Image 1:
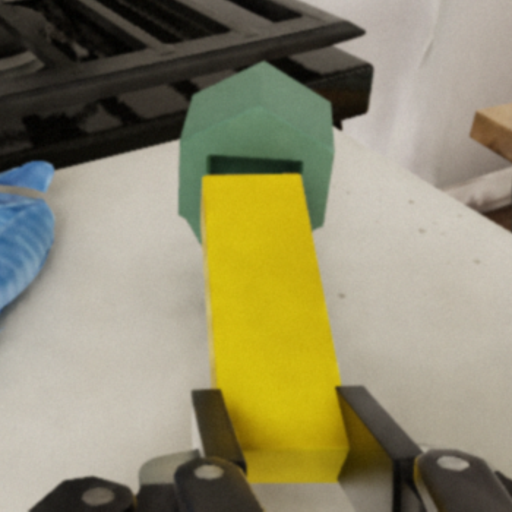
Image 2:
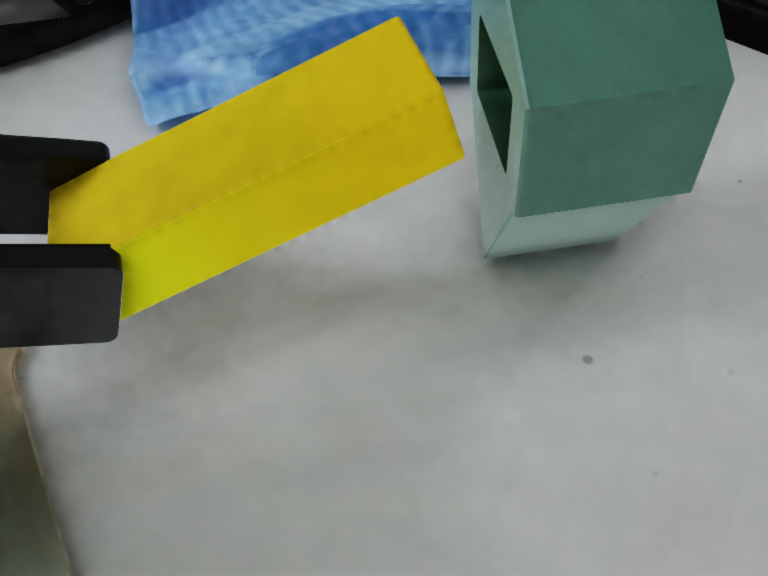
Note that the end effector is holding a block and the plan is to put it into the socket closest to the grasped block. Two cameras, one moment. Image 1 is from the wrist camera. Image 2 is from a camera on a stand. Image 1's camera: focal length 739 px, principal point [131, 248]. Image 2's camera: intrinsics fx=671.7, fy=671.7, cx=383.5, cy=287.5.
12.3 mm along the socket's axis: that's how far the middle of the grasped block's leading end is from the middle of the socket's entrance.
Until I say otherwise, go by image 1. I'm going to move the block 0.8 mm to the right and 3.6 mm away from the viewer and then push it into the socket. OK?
Not yet. Swing the block's rear end 9° to the left and 15° toward the viewer, pivoting on its leading end. Then make that move, and push it straight in.

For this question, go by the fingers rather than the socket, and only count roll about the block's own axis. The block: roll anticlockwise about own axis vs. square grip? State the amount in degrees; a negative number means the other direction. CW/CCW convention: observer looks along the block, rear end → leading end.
1
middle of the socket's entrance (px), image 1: [252, 185]
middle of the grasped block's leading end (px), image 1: [248, 195]
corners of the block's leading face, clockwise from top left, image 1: [202, 173], [301, 172], [292, 216], [200, 218]
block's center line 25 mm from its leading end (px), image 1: [257, 262]
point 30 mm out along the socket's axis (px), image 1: [247, 240]
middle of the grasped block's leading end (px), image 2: [432, 85]
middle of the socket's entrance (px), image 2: [492, 93]
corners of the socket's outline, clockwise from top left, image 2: [479, 12], [512, 96], [506, 176], [477, 91]
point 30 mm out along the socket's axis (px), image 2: [347, 114]
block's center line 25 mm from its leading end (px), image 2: [321, 139]
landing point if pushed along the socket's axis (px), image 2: [492, 76]
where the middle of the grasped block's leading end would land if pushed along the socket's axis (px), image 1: [251, 175]
